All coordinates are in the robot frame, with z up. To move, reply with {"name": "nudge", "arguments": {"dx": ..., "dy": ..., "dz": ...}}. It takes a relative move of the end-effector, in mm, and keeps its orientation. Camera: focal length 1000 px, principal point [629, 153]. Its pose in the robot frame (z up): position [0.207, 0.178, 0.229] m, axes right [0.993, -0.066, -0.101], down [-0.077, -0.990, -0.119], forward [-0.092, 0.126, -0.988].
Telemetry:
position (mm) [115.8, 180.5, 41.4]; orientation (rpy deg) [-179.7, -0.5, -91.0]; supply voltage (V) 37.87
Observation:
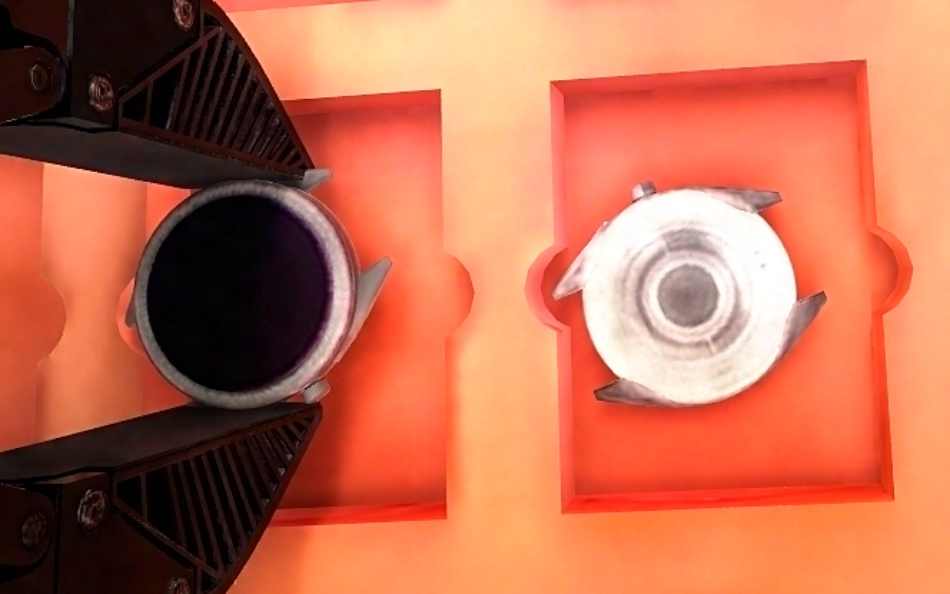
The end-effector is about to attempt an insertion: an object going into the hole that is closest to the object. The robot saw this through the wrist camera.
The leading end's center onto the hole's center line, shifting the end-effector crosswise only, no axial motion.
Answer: {"name": "nudge", "arguments": {"dx": 5.1, "dy": -3.4, "dz": 0.0}}
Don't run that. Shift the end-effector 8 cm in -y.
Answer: {"name": "nudge", "arguments": {"dx": 0.0, "dy": -80.0, "dz": 0.0}}
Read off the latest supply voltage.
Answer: 37.87 V
